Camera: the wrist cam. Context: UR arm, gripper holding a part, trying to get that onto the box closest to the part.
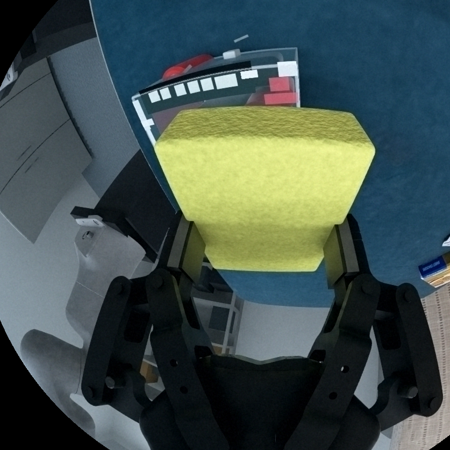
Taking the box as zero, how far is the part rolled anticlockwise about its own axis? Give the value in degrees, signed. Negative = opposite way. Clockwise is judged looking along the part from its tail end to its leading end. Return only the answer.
-7

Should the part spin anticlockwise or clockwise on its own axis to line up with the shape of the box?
Anticlockwise

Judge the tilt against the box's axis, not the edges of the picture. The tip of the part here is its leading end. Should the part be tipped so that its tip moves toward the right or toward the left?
Its tip should move toward the right.

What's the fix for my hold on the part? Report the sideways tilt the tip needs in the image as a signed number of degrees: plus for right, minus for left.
6°

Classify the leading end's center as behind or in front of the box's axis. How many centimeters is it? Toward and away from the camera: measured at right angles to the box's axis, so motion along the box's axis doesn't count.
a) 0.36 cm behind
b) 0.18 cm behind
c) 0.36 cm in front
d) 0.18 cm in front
a

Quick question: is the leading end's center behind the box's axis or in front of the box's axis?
Behind

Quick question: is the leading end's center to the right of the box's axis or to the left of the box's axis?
Right

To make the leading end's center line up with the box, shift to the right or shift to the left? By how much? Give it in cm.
2.43 cm left

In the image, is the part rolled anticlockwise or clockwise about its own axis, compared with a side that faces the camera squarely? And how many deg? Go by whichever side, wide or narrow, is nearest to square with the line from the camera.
2° anticlockwise
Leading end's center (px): (265, 191)
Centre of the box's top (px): (224, 168)
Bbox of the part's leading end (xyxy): [179, 109, 353, 238]
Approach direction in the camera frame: [0.12, -0.75, 0.65]
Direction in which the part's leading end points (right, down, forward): [0.02, -0.77, 0.64]
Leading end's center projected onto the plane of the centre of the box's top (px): (266, 185)
